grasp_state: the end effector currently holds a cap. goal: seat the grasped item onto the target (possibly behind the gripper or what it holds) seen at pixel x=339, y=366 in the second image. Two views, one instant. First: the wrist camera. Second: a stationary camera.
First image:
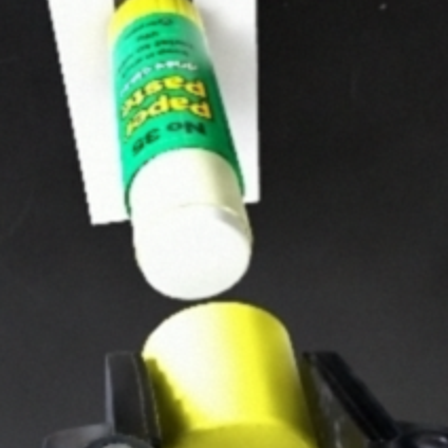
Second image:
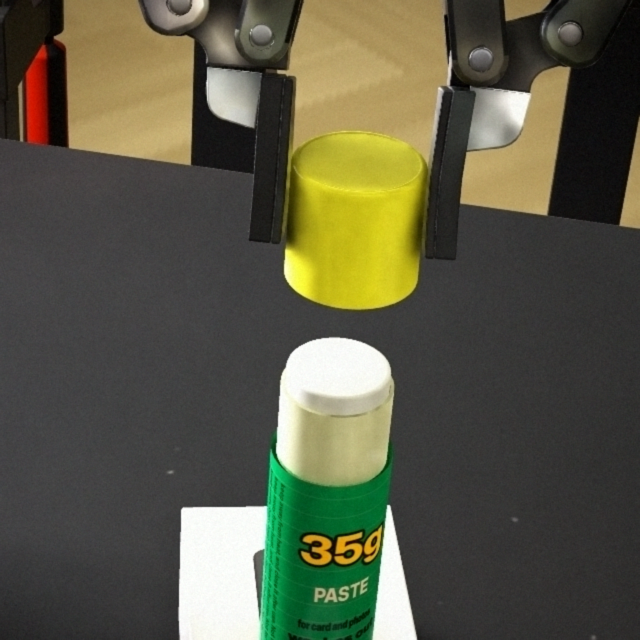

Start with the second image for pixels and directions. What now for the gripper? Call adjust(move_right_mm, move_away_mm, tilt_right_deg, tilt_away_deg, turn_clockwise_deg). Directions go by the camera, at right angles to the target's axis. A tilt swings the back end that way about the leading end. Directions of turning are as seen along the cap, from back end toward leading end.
adjust(-0.9, 1.5, 0, -1, 0)
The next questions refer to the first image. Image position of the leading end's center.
(215, 355)
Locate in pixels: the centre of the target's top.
(196, 262)
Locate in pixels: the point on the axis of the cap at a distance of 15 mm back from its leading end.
(225, 411)
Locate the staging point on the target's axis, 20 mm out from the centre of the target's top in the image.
(207, 325)
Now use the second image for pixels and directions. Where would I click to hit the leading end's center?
(350, 273)
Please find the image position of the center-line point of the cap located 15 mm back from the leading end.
(355, 216)
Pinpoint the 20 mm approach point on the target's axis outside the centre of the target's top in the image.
(345, 295)
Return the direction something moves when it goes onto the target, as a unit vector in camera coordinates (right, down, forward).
[-0.06, 0.82, 0.56]
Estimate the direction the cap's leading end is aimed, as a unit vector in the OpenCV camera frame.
[-0.06, 0.84, 0.54]
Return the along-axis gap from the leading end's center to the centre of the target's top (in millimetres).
27.0
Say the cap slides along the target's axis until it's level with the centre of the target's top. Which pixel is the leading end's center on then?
(342, 370)
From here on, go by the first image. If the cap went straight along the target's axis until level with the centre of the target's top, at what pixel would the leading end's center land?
(199, 267)
